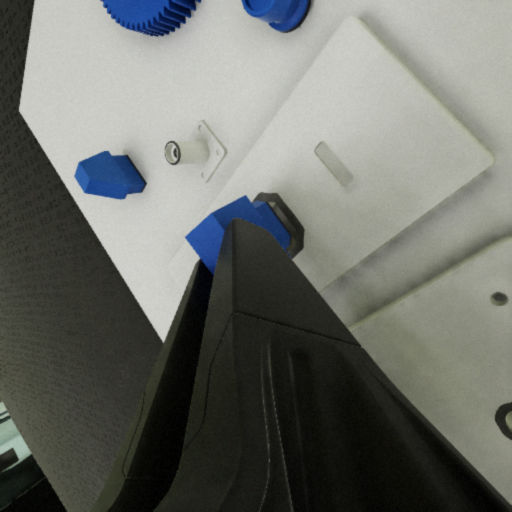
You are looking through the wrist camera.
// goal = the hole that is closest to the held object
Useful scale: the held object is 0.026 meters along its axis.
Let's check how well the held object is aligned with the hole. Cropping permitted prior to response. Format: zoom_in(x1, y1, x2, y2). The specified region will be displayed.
zoom_in(220, 160, 330, 270)
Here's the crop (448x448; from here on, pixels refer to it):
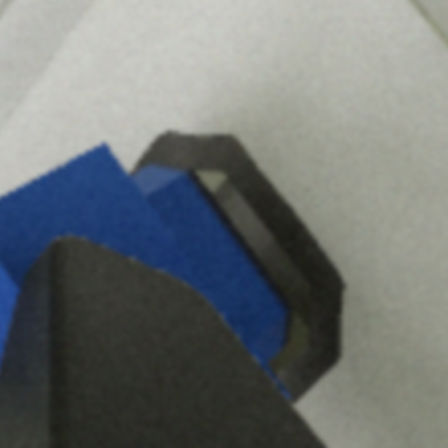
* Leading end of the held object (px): (206, 263)
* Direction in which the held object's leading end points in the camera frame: [0.48, -0.40, 0.78]
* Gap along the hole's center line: 7.5 mm
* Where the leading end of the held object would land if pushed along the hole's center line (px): (260, 246)
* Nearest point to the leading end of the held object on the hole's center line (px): (175, 284)

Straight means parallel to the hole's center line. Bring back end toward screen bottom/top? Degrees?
Toward screen top, 10°

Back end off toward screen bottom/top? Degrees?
Toward screen bottom, 10°

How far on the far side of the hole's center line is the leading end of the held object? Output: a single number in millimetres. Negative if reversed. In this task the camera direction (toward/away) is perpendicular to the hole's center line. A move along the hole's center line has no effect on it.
-3.4
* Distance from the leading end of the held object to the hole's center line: 3.5 mm
